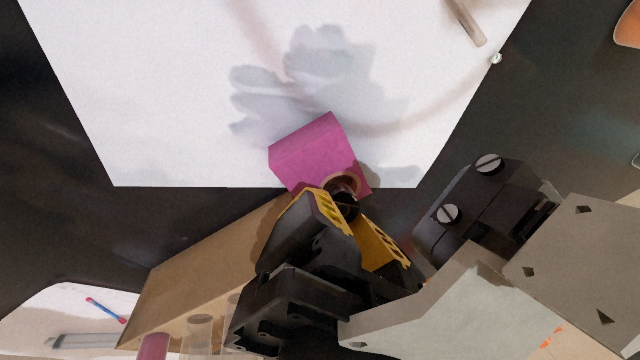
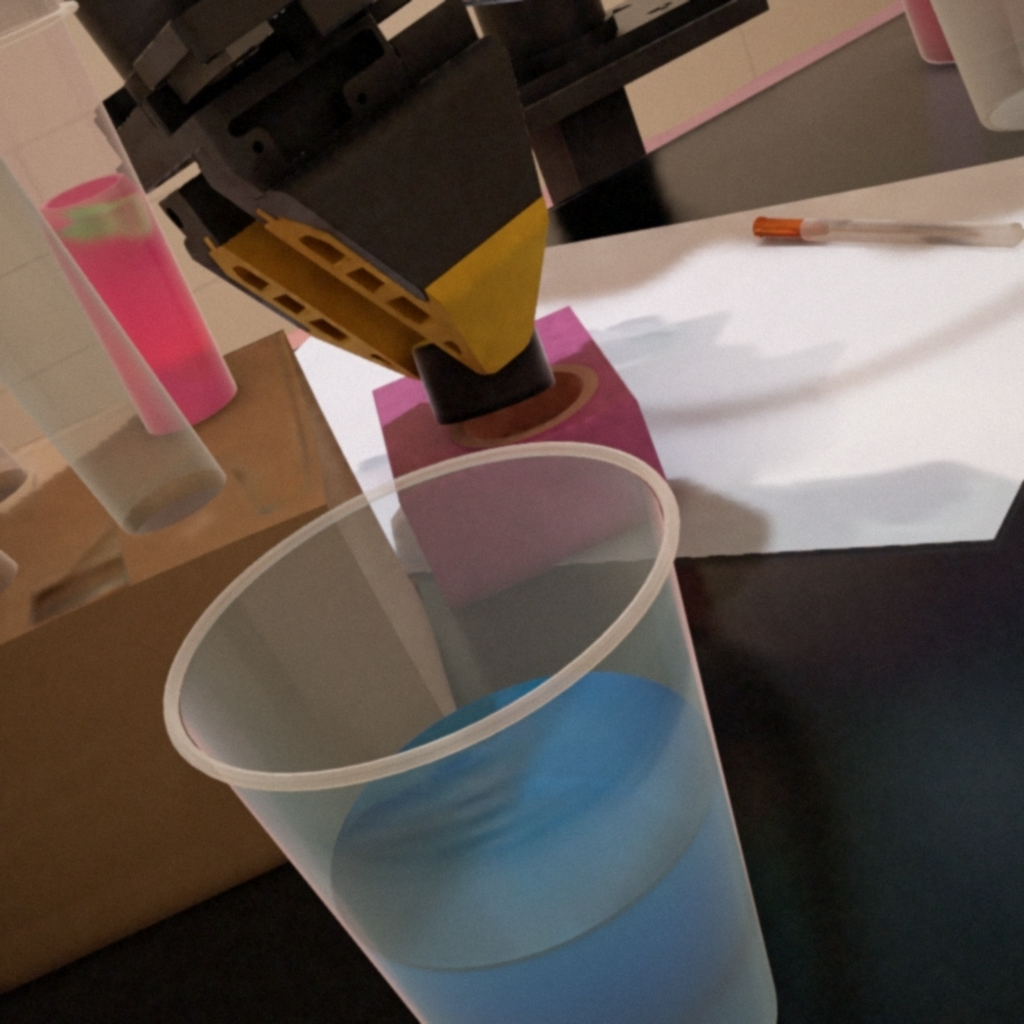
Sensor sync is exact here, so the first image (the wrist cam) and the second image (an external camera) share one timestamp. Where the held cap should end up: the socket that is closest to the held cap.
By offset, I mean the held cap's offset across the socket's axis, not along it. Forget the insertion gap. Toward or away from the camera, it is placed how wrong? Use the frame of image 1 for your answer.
Too far away from the camera
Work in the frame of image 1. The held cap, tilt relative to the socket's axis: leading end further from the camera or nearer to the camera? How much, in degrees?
Further, 16°
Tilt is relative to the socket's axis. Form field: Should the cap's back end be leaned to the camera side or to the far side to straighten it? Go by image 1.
The back end should be leaned 16° to the far side.
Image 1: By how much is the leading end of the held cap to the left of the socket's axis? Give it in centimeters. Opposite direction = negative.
0.56
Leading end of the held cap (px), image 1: (336, 198)
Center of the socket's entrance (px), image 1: (339, 189)
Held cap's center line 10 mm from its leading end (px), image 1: (338, 204)
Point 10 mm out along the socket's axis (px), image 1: (343, 197)
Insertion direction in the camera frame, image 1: [-0.20, -0.61, 0.77]
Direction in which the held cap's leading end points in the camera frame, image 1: [-0.13, -0.38, 0.91]
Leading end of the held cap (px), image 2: (496, 403)
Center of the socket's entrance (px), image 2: (523, 404)
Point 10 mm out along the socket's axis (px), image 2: (508, 369)
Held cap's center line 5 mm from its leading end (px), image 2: (489, 383)
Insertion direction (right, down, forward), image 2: [0.36, 0.82, 0.45]
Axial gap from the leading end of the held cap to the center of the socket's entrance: 0.46 cm
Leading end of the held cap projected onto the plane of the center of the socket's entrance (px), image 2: (502, 418)
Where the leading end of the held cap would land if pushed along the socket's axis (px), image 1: (335, 195)
